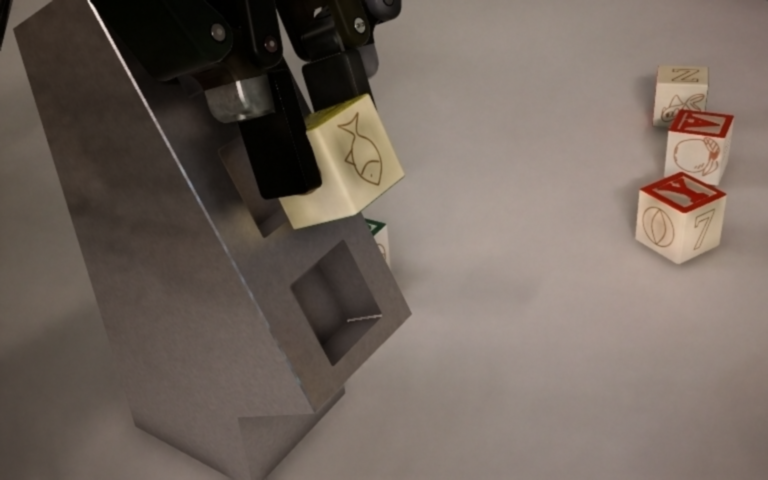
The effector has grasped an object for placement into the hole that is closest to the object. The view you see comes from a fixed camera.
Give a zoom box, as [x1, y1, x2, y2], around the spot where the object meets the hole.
[160, 30, 400, 270]
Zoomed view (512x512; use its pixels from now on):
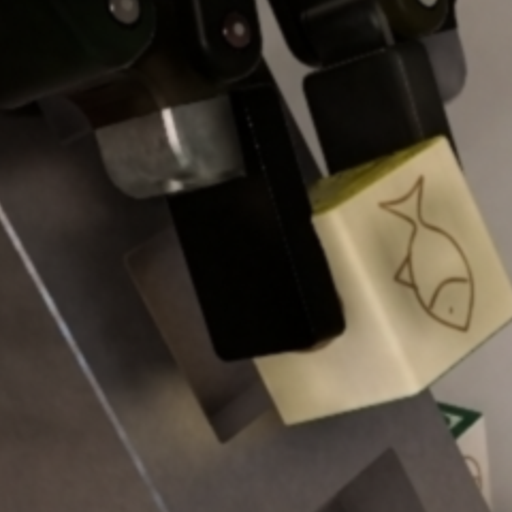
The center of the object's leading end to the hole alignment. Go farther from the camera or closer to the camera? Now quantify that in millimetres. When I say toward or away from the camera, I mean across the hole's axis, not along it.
11.2 mm closer
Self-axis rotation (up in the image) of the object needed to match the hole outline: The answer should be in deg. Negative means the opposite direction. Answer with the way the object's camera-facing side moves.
-1
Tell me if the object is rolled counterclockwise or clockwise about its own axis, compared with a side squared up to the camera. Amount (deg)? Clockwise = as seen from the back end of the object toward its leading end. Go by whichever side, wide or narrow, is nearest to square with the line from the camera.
12° counterclockwise
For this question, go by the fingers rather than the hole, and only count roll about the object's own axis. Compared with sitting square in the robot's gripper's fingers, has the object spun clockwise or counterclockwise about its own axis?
Counterclockwise
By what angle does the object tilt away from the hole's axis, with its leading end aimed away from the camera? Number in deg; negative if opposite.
1
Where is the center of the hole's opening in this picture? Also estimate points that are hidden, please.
x=237, y=306
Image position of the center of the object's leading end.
x=300, y=302
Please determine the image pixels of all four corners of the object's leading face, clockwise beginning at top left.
x=195, y=251, x=317, y=180, x=396, y=348, x=283, y=429
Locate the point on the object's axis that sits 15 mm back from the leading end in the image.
x=364, y=283
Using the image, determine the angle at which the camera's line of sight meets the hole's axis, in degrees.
42
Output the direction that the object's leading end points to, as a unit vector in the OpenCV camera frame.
[-0.72, 0.14, 0.68]
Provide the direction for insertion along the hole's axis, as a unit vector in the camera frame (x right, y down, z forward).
[-0.72, 0.16, 0.67]
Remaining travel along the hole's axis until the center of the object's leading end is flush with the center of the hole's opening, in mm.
2.0 mm
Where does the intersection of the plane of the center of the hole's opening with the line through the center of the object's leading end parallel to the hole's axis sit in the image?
x=292, y=304
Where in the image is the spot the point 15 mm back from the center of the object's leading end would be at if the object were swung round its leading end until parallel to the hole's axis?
x=365, y=281
